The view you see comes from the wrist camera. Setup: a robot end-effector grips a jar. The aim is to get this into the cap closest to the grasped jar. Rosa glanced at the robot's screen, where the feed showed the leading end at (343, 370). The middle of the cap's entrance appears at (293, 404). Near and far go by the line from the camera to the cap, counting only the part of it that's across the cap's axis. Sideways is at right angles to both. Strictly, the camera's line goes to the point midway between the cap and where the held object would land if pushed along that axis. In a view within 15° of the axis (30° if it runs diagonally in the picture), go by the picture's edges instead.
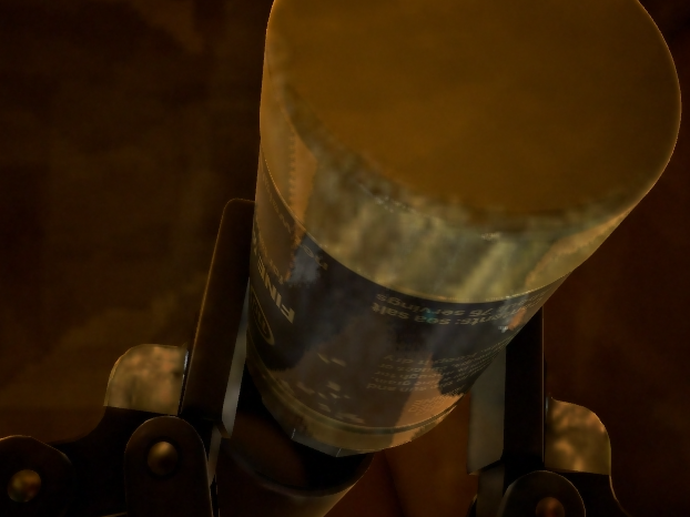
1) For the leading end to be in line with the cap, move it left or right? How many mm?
4.0 mm left

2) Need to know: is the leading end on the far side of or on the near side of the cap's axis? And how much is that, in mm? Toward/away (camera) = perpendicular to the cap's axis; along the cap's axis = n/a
6.6 mm to the far side

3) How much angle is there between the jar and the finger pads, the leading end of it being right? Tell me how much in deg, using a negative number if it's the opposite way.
-2

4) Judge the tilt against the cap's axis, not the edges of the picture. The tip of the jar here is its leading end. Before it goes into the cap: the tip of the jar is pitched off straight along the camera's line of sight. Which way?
Away from the lens

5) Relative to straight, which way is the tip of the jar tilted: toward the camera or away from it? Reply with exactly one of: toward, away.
away

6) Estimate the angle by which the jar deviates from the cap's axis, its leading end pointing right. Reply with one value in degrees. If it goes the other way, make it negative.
6

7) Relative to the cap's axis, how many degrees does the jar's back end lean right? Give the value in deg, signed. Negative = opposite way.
-6
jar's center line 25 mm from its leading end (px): (361, 326)
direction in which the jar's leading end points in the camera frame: [-0.13, 0.47, 0.87]
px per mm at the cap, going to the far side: 3.4
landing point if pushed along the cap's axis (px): (320, 398)
